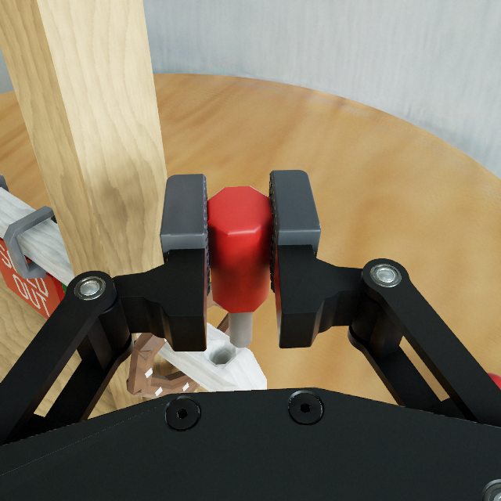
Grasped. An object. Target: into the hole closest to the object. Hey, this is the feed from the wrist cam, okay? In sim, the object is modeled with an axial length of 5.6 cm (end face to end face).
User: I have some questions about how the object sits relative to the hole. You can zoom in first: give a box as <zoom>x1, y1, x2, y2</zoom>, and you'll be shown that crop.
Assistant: <zoom>150, 250, 350, 450</zoom>
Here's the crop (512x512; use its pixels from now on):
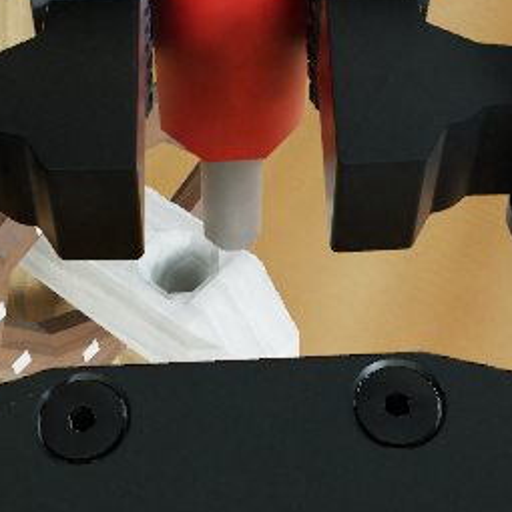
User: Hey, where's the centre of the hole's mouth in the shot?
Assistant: (178, 262)
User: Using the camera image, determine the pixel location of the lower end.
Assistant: (231, 241)
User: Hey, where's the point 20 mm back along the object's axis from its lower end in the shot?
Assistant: (230, 143)
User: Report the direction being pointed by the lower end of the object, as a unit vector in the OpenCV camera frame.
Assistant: [-0.01, 0.61, 0.79]
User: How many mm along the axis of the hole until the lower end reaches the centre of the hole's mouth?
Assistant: 13 mm
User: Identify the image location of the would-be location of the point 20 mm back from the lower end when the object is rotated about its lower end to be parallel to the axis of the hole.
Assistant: (226, 112)
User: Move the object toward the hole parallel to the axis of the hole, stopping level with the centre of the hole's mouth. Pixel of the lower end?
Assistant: (234, 313)
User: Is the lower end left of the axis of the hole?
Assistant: no
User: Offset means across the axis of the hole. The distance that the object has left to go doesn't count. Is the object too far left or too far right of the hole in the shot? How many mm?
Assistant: Right, 6 mm
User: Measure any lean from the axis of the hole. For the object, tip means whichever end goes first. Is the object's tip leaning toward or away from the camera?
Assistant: It's leaning away from the camera.
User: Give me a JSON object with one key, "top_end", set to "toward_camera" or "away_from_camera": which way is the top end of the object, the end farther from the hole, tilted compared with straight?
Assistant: {"top_end": "toward_camera"}
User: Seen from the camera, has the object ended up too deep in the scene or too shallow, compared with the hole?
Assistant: Too shallow
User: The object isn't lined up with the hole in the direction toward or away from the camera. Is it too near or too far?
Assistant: Too near
